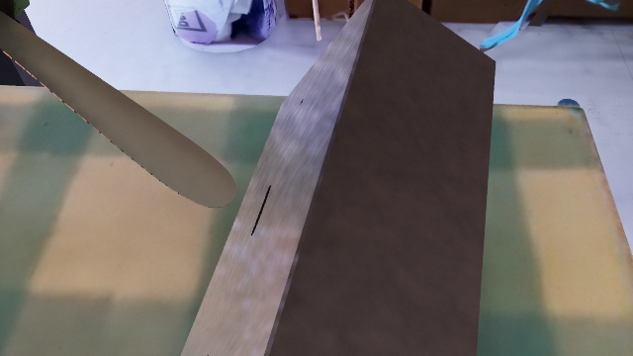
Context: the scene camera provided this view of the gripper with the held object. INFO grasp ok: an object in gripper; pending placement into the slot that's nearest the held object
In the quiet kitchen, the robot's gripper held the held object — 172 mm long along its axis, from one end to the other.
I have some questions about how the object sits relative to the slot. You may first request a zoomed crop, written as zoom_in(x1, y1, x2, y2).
zoom_in(20, 30, 340, 350)
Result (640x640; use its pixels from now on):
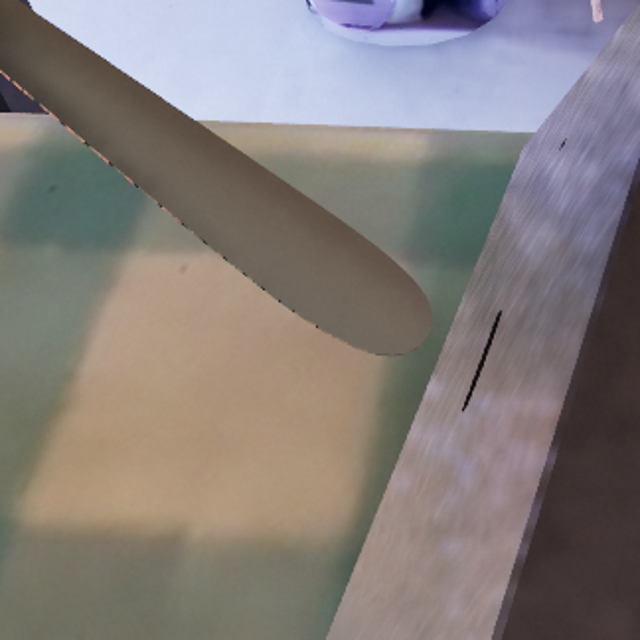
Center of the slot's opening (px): (483, 358)
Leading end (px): (424, 339)
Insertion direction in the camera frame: [0.84, 0.47, 0.27]
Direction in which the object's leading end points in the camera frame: [0.81, 0.58, 0.05]

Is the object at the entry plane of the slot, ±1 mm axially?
No
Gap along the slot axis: 8 mm
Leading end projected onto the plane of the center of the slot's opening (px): (475, 366)

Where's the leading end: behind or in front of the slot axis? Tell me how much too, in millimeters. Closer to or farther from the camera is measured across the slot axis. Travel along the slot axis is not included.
2 mm behind

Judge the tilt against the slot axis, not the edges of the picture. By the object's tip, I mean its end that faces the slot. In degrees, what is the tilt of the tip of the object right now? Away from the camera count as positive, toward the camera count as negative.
-11.7°

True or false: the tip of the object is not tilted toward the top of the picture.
True

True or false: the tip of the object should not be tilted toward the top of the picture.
False
